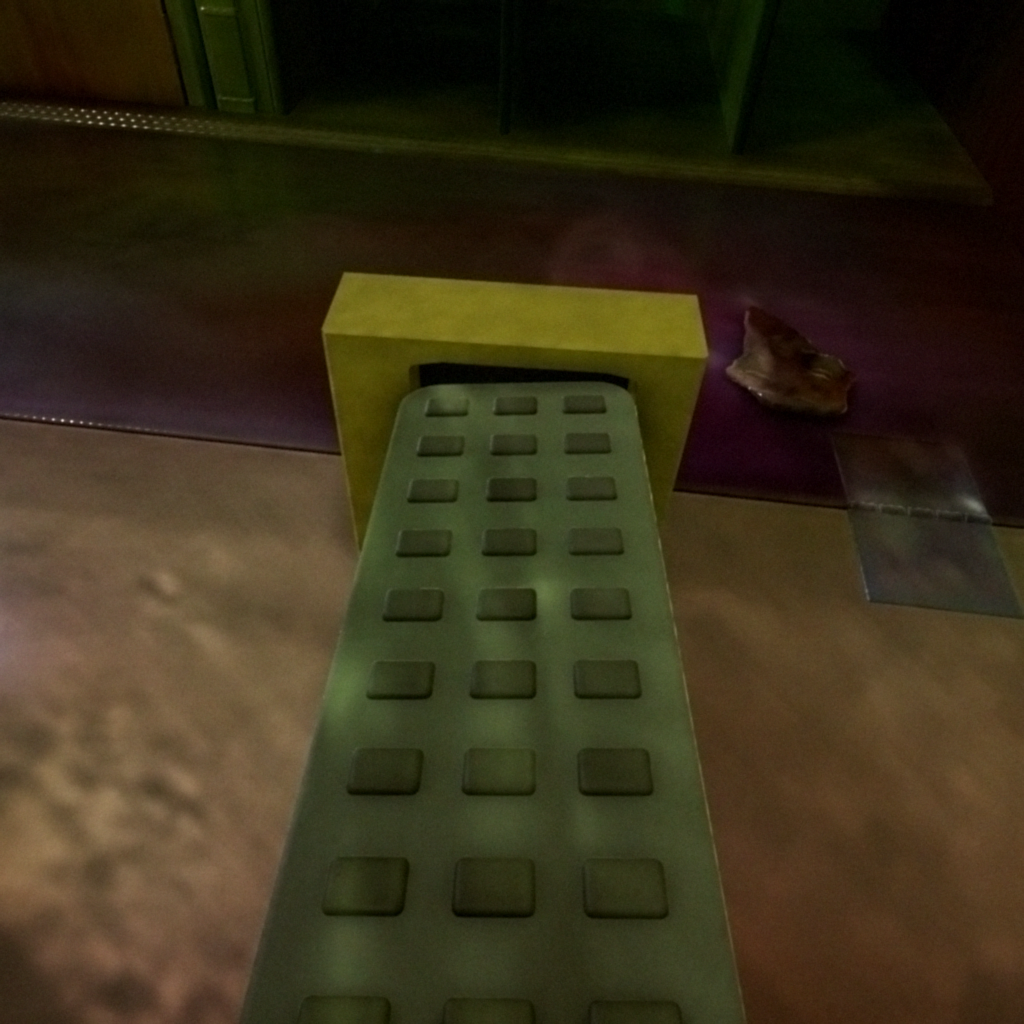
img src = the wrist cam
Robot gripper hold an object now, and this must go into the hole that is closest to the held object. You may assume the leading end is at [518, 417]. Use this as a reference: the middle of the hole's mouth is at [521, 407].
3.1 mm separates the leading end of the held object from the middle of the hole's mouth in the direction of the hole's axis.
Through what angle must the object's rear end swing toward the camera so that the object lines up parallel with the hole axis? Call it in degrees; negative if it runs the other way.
-7

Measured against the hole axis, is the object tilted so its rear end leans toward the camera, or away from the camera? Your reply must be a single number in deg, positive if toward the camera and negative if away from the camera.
7

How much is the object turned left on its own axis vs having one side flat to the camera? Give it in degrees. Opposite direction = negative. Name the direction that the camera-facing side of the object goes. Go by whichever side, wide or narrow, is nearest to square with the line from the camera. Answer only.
4

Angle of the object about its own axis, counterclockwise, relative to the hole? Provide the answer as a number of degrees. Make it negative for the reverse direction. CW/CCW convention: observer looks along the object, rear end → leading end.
5

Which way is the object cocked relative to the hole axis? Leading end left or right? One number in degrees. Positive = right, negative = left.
-1

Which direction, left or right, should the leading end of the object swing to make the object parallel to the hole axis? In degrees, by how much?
right, 1°

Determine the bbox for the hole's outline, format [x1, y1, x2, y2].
[407, 359, 639, 451]

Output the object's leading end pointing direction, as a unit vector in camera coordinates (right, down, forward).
[0.03, -0.63, 0.77]

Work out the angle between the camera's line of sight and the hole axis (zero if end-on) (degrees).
39°

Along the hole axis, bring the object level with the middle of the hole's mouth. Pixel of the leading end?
[519, 408]

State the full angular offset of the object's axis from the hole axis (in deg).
8°
